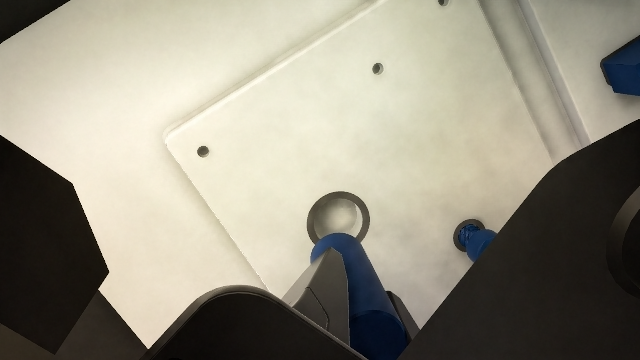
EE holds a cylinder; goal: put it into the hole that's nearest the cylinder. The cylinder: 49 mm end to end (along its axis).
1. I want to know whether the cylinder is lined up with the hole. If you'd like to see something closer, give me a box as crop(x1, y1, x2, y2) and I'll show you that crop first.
crop(240, 140, 460, 360)
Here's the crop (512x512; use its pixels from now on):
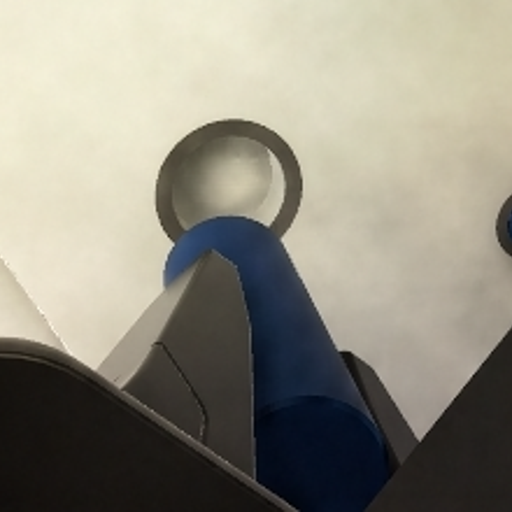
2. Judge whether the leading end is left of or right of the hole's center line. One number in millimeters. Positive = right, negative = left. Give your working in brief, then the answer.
Leading end at x=227, y=275, hole at x=229, y=192
Gap along the axis ≈ 25.7 mm
Pushed straight in, it lands at x=188, y=209
Its miss has a component of 41.2 px left
Scale that way ≈ 6.7 px/mm
Offset = 41.2 / 6.7 = 6.1 mm
=> -6.1
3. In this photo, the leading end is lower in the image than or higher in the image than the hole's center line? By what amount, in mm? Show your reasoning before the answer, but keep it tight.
Leading end at x=227, y=275, hole at x=229, y=192
Gap along the axis ≈ 25.7 mm
Pushed straight in, it lands at x=188, y=209
Its miss has a component of 14.5 px down in the image
Scale that way ≈ 6.49 px/mm
Offset = 14.5 / 6.49 = 2.2 mm
=> Lower, 2.2 mm
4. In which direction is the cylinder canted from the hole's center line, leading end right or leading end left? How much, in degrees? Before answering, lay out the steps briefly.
Leading end at x=227, y=275
30 mm back along its center line: x=267, y=383
If it were straight, that would be at x=289, y=380
The difference has a component of 21.5 px left
At about 9.2 px/mm, that's 21.5 / 9.2 = 2.3 mm
Its rear end leans asin(2.3 / 30) = 4° that way, so its leading end points right
=> Right, 4 deg
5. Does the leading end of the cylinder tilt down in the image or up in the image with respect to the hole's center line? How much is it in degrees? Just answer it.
0 deg
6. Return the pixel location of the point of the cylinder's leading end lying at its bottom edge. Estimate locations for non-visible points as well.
x=226, y=334
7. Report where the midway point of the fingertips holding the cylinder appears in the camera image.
x=245, y=329
